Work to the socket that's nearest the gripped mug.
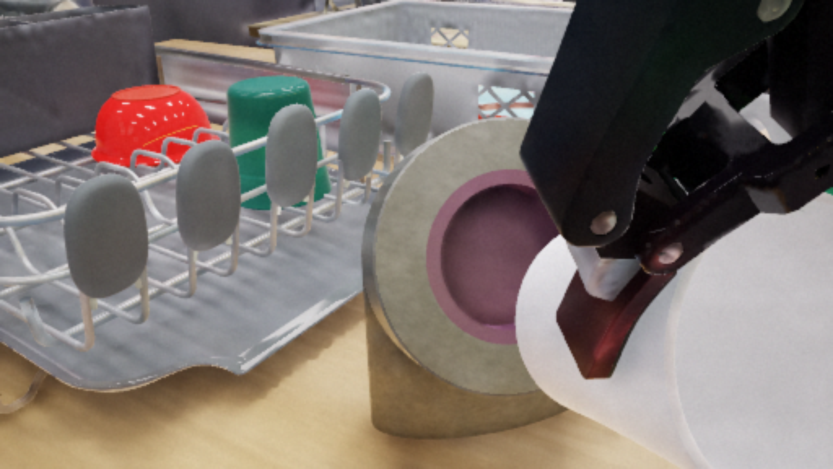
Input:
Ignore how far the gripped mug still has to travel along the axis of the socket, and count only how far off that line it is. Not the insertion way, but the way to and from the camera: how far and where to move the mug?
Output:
3.3 mm closer to the camera
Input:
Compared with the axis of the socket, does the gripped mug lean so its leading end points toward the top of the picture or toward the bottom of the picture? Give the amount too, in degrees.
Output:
Down, 2°
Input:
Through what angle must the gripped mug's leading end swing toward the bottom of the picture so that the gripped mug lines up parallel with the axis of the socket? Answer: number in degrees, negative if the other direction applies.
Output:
-2
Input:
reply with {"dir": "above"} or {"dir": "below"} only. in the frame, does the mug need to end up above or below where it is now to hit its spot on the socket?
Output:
{"dir": "above"}
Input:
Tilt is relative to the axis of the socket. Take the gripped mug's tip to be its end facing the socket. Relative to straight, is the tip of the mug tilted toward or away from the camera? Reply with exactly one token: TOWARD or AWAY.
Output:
TOWARD
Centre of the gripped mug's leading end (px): x=600, y=317
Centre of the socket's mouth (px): x=510, y=256
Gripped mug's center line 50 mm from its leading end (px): x=703, y=335
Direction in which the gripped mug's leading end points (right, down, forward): [-0.31, 0.02, 0.95]
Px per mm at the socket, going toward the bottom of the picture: 2.2
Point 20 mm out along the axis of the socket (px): x=527, y=258
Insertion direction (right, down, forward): [-0.23, 0.00, 0.97]
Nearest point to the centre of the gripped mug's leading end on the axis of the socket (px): x=599, y=265
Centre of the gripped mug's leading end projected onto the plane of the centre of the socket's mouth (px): x=511, y=295
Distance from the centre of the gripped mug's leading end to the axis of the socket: 17.4 mm
